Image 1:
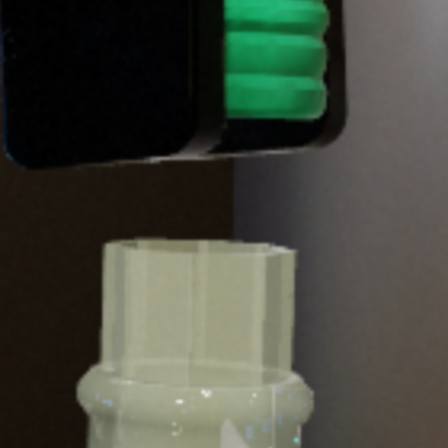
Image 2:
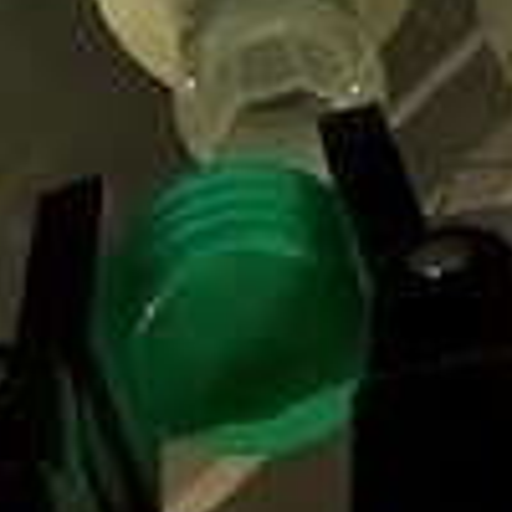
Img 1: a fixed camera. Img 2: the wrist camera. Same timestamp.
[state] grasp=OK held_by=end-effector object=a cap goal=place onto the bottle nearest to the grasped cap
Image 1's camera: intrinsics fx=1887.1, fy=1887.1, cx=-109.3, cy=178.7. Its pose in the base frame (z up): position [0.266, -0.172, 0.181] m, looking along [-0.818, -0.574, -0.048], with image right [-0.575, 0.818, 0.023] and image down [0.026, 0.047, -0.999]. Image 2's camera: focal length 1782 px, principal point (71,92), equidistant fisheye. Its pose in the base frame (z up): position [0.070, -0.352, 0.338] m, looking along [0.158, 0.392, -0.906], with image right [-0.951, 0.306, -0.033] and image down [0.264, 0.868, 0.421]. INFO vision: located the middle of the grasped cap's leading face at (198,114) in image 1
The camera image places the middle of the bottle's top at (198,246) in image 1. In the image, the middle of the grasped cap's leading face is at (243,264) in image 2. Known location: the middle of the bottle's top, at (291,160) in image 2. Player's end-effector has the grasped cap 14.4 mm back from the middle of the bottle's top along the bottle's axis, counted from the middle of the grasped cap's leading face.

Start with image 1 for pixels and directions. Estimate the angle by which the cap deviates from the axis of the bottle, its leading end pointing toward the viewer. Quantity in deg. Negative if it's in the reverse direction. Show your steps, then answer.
If it were straight, the cap would be seen about 89° from end-on
It's seen about 89° from end-on
Its rear end leans 89 - 89 = 0°
Final answer: 0

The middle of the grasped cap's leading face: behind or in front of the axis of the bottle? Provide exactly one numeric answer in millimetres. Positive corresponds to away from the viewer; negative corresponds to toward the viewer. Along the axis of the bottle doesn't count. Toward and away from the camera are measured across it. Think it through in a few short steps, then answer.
Image 1: leading end at (198,114), bottle at (198,246)
Image 2: leading end at (243,264), bottle at (291,160)
Let g be the gap along the axis, d the offset away from image 1's camera, and s the offset to the right in image 1
s ≈ -0.4 mm
In image 1 it looks 13.8 mm out along the axis: 1.0 g + 0.08 d = 13.8
In image 2 it looks -6.6 mm across the axis (right is positive): 0.85 d + 0.53 s = -6.6
Solving: g = 14.4 mm, d = -7.5 mm
Final answer: -7.5
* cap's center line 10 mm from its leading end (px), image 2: (249,316)
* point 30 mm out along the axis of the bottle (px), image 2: (314,304)
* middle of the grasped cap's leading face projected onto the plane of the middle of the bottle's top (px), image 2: (237,198)
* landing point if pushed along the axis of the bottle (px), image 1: (194,252)
